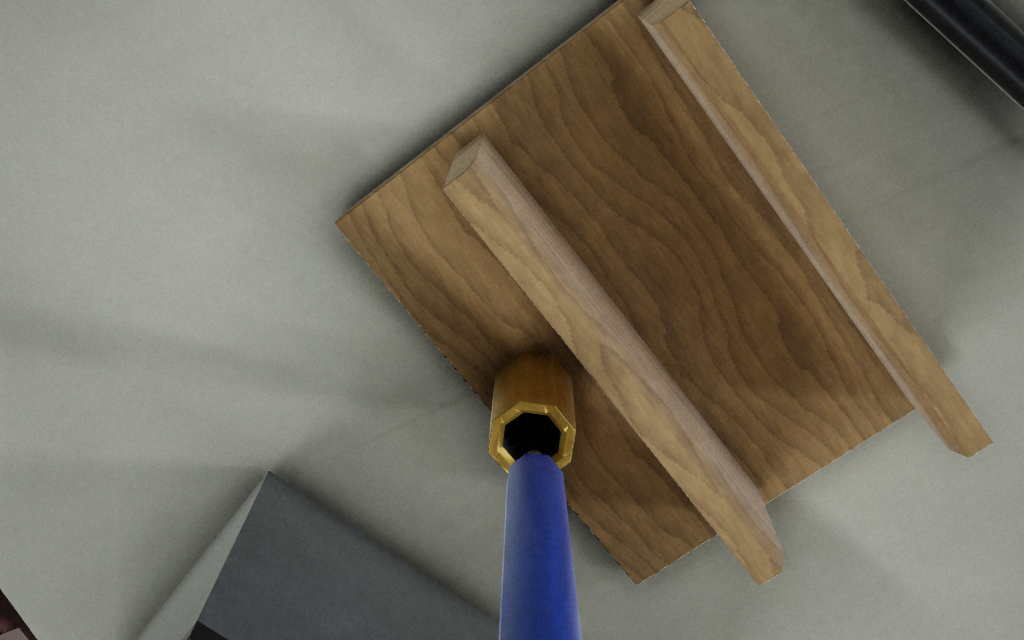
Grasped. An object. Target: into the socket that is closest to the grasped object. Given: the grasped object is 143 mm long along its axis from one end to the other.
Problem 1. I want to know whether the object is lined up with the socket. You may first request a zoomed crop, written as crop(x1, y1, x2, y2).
crop(400, 370, 620, 590)
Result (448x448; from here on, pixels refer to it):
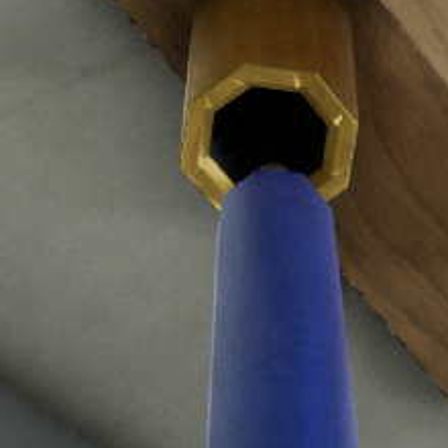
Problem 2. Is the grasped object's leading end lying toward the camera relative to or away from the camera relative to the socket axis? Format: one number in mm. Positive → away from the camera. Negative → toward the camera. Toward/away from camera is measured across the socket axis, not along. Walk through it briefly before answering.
Leading end at [272, 176], socket at [268, 145]
Gap along the axis ≈ 4.1 mm
Pushed straight in, it lands at [272, 158]
Its miss has a component of 12.5 px away from the camera
Scale that way ≈ 9.16 px/mm
Offset = 12.5 / 9.16 = 1.4 mm
=> +1.4
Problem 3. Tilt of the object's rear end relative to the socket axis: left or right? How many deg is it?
0 degrees
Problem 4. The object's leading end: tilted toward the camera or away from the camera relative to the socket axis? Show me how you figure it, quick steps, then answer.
If it were straight, the object would be seen about 27° from end-on
It's seen about 17° from end-on
Its rear end leans 27 - 17 = 10° toward the camera, so its leading end points away from the camera
=> Away
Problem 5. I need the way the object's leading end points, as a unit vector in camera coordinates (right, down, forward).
[0.01, -0.16, 0.99]
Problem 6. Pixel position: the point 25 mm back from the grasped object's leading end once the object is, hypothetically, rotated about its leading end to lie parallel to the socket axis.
[273, 307]
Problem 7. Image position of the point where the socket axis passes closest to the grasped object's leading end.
[268, 163]
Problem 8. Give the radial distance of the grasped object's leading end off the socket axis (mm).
1.4
